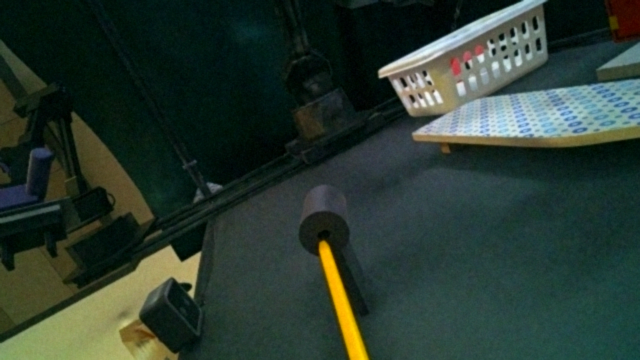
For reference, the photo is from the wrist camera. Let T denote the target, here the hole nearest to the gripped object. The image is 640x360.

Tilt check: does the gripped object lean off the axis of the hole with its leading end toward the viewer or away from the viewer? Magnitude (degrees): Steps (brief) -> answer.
Leading end at (322, 241)
50 mm back along its center line: (337, 289)
If it were straight, that would be at (319, 289)
The difference has a component of 0.7 px away from the viewer
At about 1.8 px/mm, that's 0.7 / 1.8 = 0.4 mm
Its tail end leans asin(0.4 / 50) = 0° that way
Answer: 0 deg
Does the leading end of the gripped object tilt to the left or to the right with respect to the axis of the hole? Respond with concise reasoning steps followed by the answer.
Leading end at (322, 241)
50 mm back along its center line: (337, 289)
If it were straight, that would be at (319, 289)
The difference has a component of 17.9 px to the right
At about 2.07 px/mm, that's 17.9 / 2.07 = 8.6 mm
Its tail end leans asin(8.6 / 50) = 10° that way, so its leading end points to the left
Answer: Left
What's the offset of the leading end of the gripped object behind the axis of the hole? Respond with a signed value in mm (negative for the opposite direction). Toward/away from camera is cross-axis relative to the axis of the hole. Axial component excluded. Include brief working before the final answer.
Leading end at (322, 241), hole at (323, 234)
Gap along the axis ≈ 1.1 mm
Pushed straight in, it lands at (322, 240)
Its miss has a component of 6.4 px away from the viewer
Scale that way ≈ 1.47 px/mm
Offset = 6.4 / 1.47 = 4.4 mm
Answer: 4.4
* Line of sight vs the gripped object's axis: 29 deg
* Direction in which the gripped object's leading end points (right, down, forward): [-0.14, -0.30, 0.94]
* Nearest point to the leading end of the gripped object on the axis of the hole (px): (323, 235)
